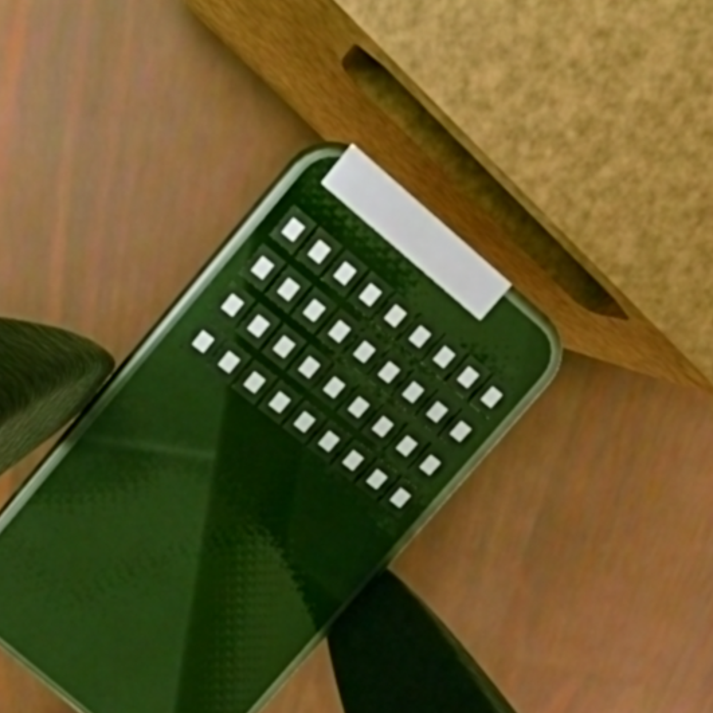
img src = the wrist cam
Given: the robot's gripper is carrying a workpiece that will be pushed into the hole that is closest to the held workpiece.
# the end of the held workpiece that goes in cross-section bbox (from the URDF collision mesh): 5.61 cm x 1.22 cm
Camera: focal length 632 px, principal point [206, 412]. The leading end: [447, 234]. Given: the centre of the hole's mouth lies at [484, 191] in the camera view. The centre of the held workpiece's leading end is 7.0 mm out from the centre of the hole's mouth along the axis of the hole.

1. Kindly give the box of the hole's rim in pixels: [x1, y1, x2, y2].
[341, 50, 626, 320]

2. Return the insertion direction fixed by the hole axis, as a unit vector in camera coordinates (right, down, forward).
[0.65, -0.73, -0.22]

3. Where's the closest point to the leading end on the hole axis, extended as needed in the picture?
[450, 227]

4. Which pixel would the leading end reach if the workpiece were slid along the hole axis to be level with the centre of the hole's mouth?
[479, 199]

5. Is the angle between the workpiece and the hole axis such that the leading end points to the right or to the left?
Left

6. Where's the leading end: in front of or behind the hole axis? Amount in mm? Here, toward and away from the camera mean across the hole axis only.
Behind, 4.4 mm

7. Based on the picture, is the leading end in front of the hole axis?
No

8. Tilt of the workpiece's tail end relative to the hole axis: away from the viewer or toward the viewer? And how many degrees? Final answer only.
Toward, 3 degrees

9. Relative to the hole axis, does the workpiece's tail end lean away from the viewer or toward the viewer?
Toward
